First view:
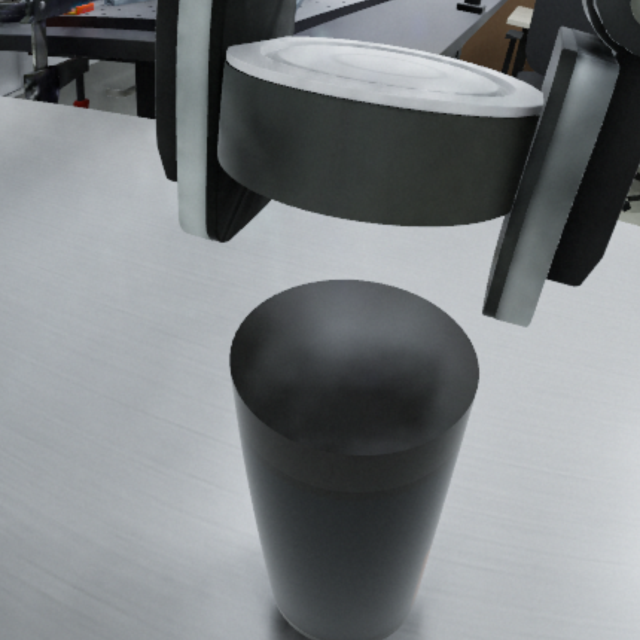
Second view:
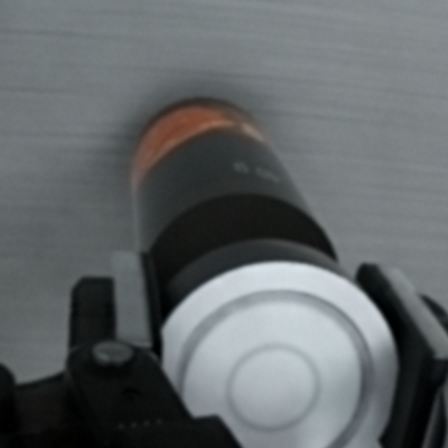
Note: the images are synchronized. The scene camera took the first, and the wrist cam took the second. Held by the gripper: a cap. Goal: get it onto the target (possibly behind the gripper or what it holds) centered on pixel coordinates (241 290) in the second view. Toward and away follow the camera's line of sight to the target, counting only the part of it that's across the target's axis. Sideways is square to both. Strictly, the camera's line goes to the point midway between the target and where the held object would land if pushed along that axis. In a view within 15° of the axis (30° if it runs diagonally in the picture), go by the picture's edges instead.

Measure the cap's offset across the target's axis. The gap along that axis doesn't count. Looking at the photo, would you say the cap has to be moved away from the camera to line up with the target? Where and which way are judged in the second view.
Yes

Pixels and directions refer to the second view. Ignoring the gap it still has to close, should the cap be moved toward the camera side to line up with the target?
No

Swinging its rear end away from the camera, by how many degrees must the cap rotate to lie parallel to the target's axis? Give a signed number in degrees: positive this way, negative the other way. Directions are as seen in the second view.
5

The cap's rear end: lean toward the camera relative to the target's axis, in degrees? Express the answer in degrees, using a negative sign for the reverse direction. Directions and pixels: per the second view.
5

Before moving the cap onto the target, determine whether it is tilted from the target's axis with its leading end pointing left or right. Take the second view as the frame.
Left

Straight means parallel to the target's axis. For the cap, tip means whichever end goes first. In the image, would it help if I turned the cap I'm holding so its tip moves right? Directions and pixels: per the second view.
Yes

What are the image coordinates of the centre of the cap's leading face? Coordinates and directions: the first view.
(372, 159)

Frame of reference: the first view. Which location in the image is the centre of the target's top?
(355, 353)

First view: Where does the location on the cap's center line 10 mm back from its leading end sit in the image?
(385, 85)

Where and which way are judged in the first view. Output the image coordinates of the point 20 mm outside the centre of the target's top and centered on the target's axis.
(365, 247)

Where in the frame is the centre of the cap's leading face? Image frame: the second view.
(260, 357)

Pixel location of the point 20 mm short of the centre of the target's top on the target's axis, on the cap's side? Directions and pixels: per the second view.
(255, 336)

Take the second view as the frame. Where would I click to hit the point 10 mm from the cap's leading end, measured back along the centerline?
(270, 382)

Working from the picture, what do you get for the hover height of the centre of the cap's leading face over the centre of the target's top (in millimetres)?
32.1

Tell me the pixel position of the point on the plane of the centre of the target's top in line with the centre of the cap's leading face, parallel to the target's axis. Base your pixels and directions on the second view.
(237, 279)

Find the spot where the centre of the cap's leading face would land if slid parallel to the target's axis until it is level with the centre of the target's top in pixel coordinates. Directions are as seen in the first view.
(354, 342)
